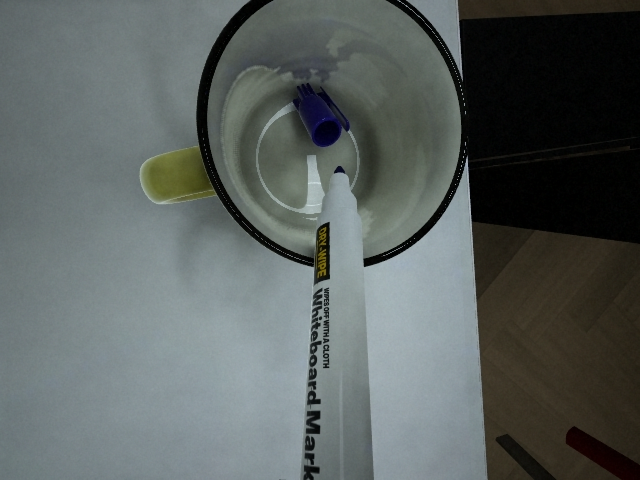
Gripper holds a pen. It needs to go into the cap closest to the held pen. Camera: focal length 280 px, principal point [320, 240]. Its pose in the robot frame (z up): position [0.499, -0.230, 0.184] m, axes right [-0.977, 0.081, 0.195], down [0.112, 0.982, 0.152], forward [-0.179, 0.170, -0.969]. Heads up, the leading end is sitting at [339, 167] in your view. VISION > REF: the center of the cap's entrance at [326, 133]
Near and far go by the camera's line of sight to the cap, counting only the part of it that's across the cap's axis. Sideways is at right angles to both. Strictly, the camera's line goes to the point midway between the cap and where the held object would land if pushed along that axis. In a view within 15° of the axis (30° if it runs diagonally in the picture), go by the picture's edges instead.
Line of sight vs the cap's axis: 38°
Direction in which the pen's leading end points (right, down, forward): [0.05, -0.81, 0.59]
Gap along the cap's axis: 34.6 mm
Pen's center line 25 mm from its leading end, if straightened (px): [365, 211]

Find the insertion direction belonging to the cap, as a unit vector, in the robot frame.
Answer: [0.13, -0.68, -0.73]

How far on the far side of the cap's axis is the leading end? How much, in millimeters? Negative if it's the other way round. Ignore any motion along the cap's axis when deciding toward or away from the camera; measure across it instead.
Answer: -9.8

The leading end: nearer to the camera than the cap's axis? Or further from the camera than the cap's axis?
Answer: Nearer

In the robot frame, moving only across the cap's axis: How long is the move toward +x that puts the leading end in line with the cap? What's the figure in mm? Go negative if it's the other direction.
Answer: -7.6

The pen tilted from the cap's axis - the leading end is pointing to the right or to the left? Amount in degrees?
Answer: Right, 19°

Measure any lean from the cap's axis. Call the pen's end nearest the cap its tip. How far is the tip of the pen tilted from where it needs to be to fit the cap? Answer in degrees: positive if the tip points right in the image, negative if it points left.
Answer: +19°

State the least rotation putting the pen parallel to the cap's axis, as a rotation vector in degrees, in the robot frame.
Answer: [2, -15, 15]
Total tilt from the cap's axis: 21°
